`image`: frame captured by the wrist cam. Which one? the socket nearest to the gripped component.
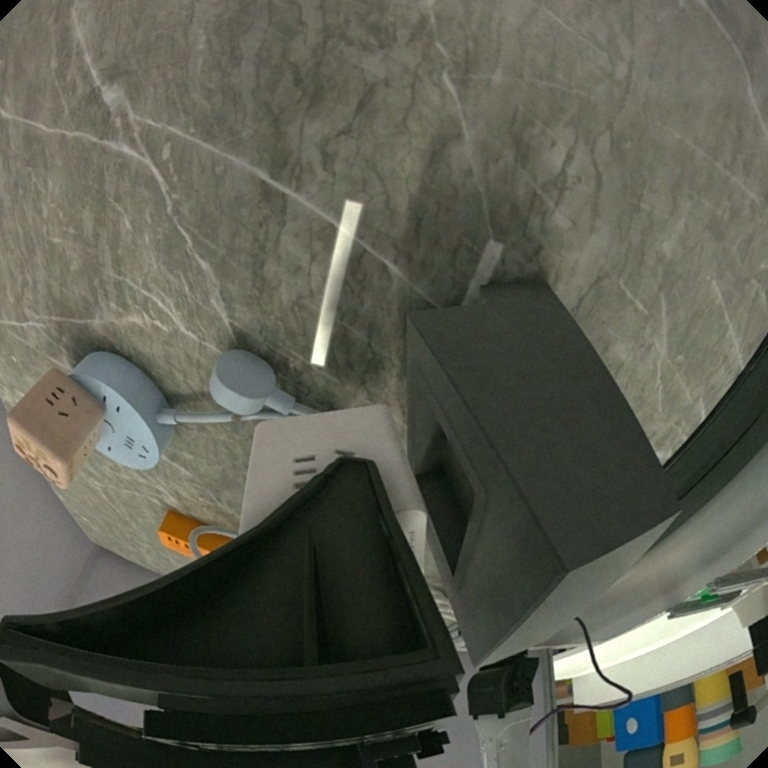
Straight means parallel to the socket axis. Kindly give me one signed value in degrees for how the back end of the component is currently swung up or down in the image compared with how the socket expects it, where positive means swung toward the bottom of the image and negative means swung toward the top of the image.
-1.8°
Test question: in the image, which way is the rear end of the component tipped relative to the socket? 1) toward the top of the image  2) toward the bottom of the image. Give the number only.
1
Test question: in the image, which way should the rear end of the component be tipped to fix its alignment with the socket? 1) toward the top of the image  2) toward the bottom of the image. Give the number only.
2
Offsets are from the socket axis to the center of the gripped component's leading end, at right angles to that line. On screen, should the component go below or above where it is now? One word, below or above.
above
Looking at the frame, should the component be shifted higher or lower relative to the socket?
Higher
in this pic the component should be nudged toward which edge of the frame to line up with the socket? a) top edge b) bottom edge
a
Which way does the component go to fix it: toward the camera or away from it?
Toward the camera, 6.4 mm.
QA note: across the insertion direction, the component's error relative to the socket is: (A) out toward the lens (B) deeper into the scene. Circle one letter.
B
